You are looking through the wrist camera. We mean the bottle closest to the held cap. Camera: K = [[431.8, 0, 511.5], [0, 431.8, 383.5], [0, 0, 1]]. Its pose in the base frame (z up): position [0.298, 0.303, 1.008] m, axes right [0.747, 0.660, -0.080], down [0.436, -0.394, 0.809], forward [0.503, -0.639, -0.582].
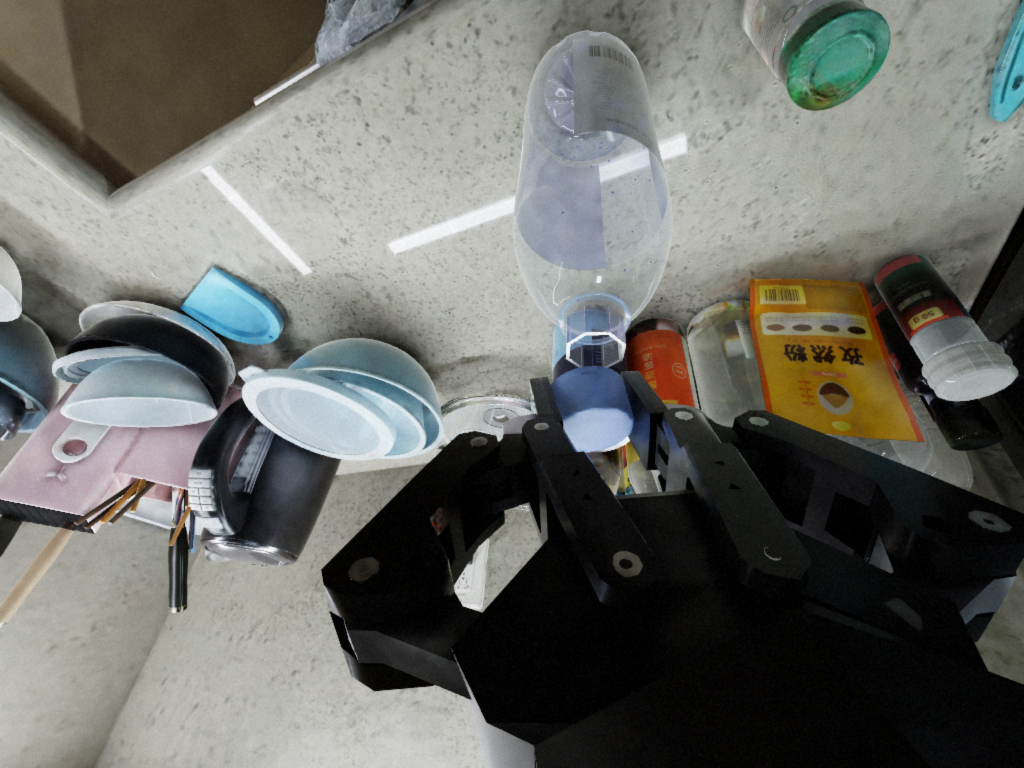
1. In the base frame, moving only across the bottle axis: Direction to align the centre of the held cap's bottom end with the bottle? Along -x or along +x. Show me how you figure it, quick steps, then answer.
Move right ≈ 4.3 mm, along [0.63, 0.78, 0.00]
Move farther from the camera ≈ -4.8 mm, along [0.78, -0.63, 0.00]
x: 4.3 × 0.63 + -4.8 × 0.78 = -1.0 mm
Answer: -x
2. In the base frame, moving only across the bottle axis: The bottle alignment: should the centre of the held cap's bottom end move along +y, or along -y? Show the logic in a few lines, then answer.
Move right ≈ 4.3 mm, along [0.63, 0.78, 0.00]
Move farther from the camera ≈ -4.8 mm, along [0.78, -0.63, 0.00]
y: 4.3 × 0.78 + -4.8 × -0.63 = 6.4 mm
Answer: +y
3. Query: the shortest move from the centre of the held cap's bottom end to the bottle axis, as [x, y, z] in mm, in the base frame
[-1.0, 6.3, 0.0]
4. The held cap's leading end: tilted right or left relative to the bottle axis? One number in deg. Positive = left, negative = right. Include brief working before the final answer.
Leading end at (585, 392)
10 mm back along its center line: (589, 412)
If it were straight, that would be at (586, 413)
The difference has a component of 4.0 px right
At about 2.7 px/mm, that's 4.0 / 2.7 = 1.5 mm
Its back end leans asin(1.5 / 10) = 9° that way, so its leading end points left
Answer: 9
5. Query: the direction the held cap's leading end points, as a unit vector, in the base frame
[-0.04, -0.16, -0.99]
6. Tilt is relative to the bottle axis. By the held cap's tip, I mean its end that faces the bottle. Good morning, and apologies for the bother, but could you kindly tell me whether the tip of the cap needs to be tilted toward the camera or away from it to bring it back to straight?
Toward
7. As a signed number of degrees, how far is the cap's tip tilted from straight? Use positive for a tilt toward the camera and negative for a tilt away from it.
-4°
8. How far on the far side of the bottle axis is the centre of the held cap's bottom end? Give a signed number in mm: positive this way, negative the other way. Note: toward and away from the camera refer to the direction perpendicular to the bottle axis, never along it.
4.8
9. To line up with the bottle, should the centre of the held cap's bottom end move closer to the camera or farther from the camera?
Closer
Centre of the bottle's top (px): (595, 351)
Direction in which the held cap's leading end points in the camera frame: [-0.06, -0.76, 0.65]
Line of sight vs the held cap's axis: 52°
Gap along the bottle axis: 16.2 mm
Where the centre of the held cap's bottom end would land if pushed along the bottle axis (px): (584, 359)
